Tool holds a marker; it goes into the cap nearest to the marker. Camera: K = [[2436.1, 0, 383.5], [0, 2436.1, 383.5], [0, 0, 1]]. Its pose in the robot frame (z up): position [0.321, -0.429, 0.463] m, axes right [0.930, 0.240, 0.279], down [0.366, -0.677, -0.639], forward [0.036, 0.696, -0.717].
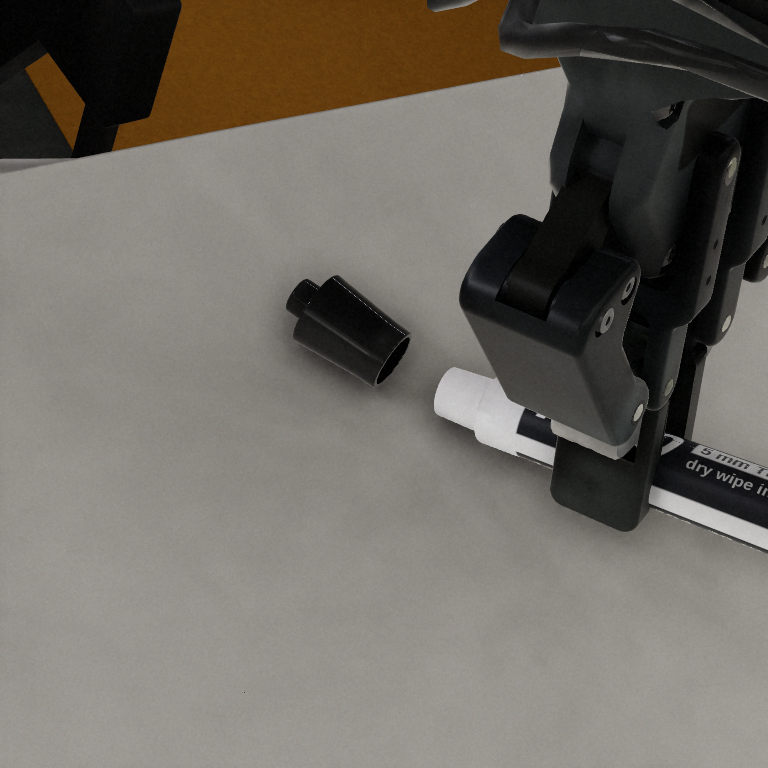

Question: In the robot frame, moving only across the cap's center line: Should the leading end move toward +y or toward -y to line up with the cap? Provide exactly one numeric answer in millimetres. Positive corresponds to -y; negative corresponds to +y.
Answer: +4
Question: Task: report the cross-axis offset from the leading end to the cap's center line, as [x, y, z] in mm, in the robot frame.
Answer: [-1.4, -4.1, 2.7]
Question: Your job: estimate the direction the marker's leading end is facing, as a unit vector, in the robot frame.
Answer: [-0.89, 0.31, -0.34]
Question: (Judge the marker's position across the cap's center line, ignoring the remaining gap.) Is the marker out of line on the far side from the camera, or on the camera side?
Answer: On the far side from the camera, 5 mm.
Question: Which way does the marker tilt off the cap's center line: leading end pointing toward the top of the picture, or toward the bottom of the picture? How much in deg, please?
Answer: Down, 13 degrees
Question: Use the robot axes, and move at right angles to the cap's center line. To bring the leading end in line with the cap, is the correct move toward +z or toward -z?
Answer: +z
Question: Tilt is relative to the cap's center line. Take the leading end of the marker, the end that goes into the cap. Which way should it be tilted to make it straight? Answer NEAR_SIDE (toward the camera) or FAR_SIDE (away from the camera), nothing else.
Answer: NEAR_SIDE
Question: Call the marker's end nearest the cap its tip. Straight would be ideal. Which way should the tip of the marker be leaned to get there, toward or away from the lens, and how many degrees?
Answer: Toward the lens, 15°
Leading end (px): (447, 391)
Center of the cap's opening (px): (393, 360)
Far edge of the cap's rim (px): (397, 363)
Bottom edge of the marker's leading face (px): (437, 414)
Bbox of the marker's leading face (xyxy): [433, 367, 460, 415]
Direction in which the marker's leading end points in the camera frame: [-0.85, -0.32, 0.42]
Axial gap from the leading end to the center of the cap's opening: 14 mm
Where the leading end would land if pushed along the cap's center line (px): (399, 358)
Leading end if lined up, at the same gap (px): (441, 393)
